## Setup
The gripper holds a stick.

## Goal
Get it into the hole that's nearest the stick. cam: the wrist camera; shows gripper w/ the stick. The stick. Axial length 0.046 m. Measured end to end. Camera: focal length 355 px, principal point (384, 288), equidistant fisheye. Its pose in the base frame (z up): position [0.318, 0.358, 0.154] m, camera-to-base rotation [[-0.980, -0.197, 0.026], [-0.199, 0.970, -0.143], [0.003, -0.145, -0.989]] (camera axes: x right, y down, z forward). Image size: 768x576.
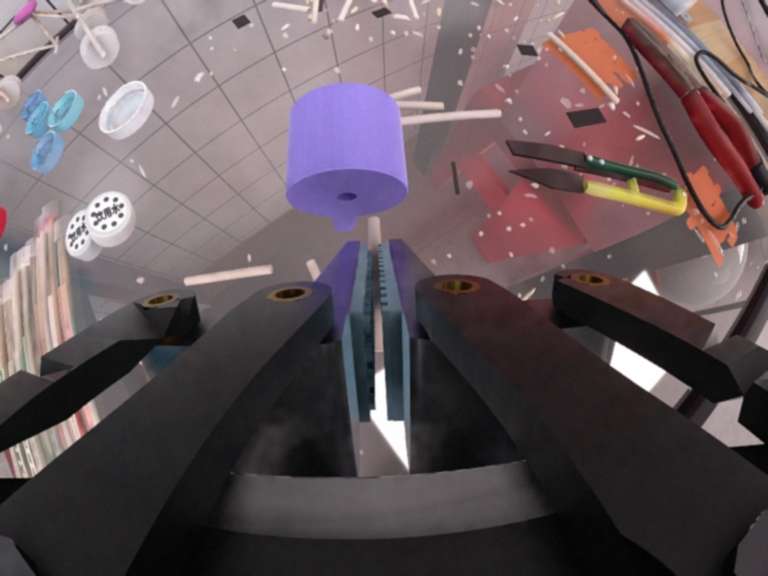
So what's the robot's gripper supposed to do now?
Shift the stick 8.9 mm left and 2.8 mm towards the camera. Then slide it straight in.

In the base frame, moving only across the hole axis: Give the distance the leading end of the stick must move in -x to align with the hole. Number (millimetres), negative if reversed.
-8.5

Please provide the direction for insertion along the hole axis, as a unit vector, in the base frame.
[0.26, -0.97, 0.00]

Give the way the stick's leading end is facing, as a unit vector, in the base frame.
[0.25, -0.97, -0.02]
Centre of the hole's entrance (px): (347, 196)
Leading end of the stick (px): (373, 217)
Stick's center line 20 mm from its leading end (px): (376, 273)
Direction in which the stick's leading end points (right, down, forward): [-0.05, -0.99, 0.16]
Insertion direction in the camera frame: [-0.06, -0.99, 0.14]
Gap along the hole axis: 7.3 mm
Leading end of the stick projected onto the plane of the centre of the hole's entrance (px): (372, 198)
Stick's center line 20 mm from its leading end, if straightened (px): (377, 273)
